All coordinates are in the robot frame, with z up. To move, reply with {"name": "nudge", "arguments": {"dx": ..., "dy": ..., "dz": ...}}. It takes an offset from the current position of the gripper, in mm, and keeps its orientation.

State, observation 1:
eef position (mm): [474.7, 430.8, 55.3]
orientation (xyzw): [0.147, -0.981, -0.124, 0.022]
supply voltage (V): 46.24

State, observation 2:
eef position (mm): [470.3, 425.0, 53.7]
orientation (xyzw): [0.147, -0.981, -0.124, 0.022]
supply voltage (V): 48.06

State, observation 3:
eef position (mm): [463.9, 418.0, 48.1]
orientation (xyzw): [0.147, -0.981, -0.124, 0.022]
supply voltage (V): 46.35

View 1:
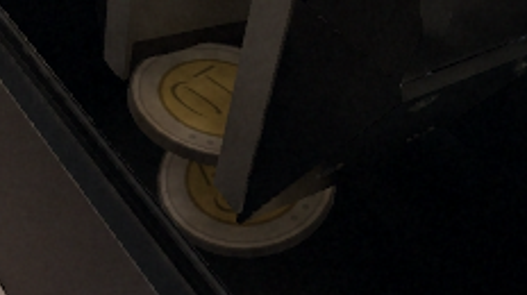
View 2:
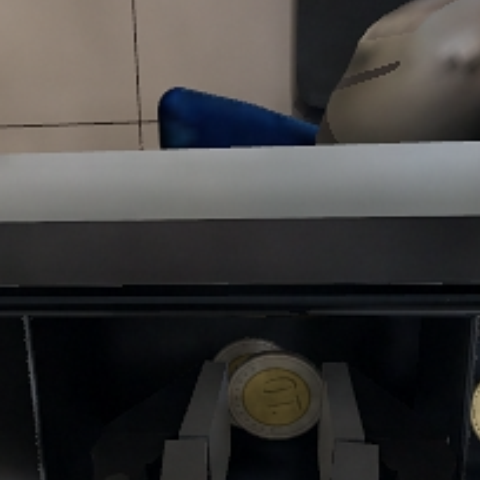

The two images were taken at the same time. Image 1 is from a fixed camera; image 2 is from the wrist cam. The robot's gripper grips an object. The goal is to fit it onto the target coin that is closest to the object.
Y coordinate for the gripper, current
418.0 mm
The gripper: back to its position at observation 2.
{"name": "nudge", "arguments": {"dx": 6.4, "dy": 7.0, "dz": 5.6}}
